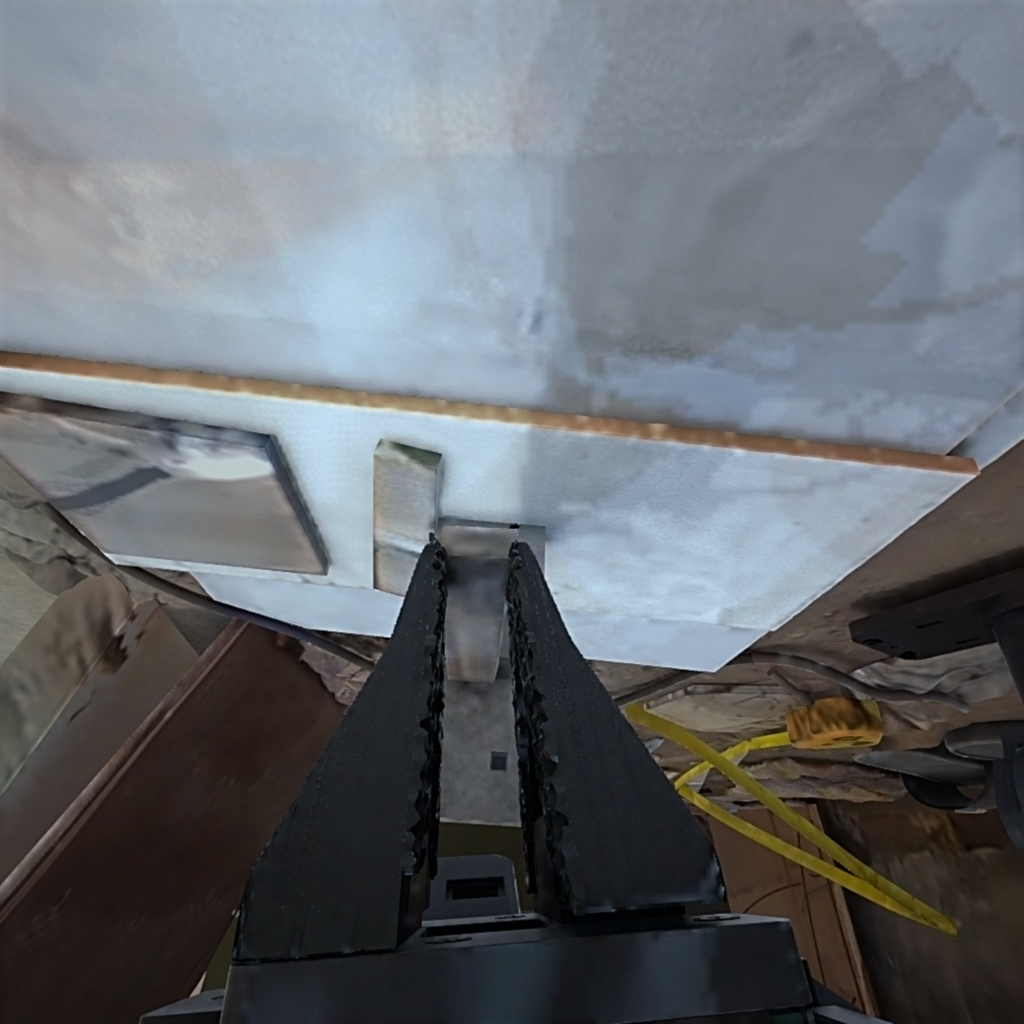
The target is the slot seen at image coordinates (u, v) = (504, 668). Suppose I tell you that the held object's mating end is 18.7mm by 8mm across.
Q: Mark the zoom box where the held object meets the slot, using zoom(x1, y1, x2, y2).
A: zoom(330, 550, 530, 750)
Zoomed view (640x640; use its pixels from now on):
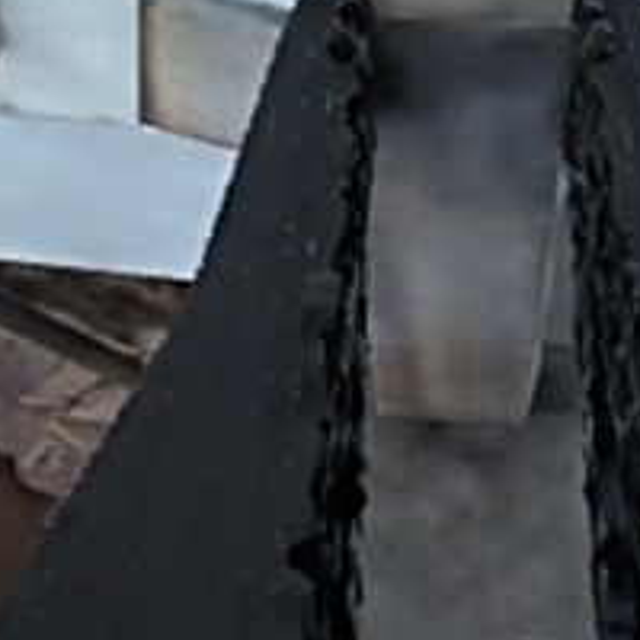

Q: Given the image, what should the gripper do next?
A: Twist the held object 3 degrees counterclockwise, as seen from its back end. Shift the held object 12.0 mm right and 3.4 mm away from the camera. Then push it straight in.
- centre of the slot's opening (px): [559, 378]
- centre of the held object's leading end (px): [458, 391]
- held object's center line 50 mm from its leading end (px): [460, 246]
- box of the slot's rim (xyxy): [478, 338, 637, 418]
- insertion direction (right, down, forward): [-0.07, 0.54, 0.84]
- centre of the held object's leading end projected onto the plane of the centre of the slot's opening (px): [458, 392]
